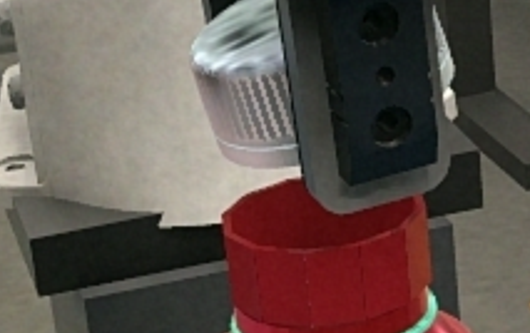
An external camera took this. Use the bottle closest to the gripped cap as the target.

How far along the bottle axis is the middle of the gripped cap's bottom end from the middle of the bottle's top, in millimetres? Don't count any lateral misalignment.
18 mm
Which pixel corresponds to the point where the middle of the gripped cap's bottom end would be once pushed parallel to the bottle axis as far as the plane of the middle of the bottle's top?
(345, 205)
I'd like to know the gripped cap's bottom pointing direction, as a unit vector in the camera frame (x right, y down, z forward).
[0.36, 0.80, 0.48]
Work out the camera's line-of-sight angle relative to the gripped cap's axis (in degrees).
67
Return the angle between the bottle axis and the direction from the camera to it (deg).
68
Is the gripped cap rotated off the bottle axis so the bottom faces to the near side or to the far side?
far side
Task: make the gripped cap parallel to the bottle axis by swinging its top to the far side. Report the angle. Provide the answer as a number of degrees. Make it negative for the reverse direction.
4
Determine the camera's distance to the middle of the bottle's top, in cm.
38.3 cm
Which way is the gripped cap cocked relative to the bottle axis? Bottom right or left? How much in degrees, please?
13° right
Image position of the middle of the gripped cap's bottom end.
(334, 104)
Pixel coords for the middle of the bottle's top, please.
(322, 211)
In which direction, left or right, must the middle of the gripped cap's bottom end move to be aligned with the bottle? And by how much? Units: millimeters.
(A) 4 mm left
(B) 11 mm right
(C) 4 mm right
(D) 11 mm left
A
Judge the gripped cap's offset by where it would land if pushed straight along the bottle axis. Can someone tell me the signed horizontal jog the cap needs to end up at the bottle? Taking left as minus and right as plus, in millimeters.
-4 mm
